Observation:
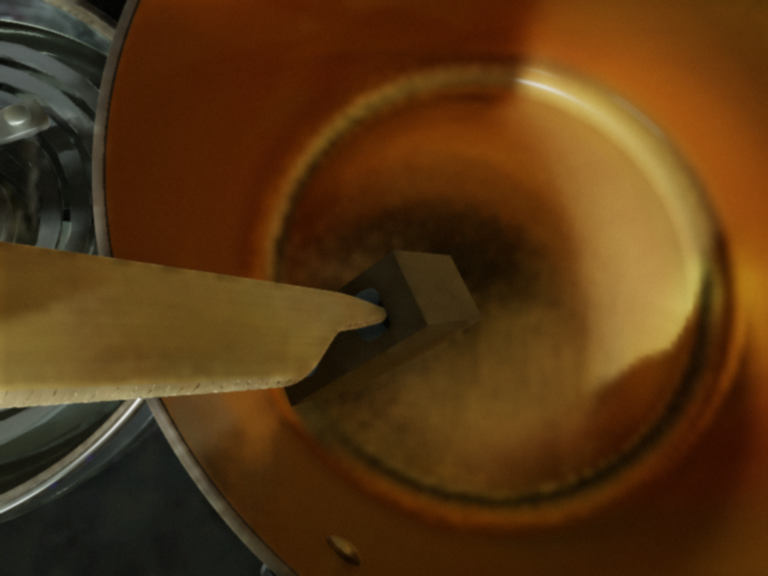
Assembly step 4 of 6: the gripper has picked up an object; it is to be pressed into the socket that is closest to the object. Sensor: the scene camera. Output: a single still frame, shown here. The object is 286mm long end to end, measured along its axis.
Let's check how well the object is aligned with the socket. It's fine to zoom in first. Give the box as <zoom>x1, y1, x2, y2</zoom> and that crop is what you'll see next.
<zoom>280, 220, 450, 390</zoom>
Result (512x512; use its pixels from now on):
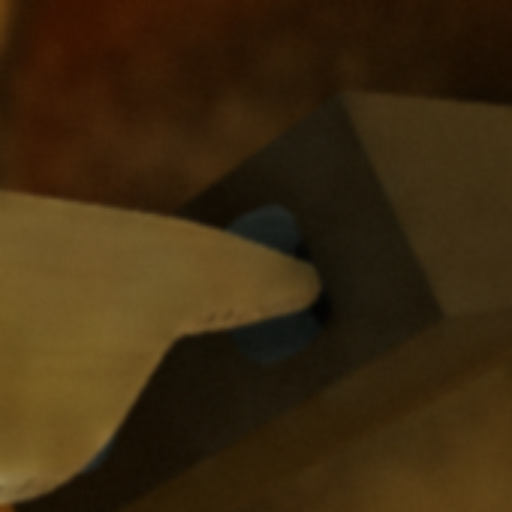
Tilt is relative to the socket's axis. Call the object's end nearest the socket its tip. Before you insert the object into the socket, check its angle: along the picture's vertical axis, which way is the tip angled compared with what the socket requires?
Down
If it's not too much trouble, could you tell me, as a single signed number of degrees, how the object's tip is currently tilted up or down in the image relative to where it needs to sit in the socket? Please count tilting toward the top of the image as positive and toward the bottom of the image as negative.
-5°
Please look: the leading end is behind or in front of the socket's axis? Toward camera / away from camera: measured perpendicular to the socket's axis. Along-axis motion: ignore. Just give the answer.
In front
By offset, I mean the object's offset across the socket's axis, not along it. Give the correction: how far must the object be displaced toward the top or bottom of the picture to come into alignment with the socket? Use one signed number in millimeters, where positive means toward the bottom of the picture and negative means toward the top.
-1 mm
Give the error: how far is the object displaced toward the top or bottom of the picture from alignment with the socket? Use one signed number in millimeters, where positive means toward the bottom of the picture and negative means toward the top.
+1 mm
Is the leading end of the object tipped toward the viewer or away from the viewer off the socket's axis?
Away
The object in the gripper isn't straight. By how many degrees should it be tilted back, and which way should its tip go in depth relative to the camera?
2°, tip toward the camera
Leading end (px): (301, 289)
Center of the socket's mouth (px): (266, 284)
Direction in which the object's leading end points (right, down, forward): [0.54, 0.09, 0.84]
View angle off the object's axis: 33°
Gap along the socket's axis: 1 mm
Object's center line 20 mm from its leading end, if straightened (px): (162, 303)
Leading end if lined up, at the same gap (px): (257, 285)
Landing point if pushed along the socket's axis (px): (309, 289)
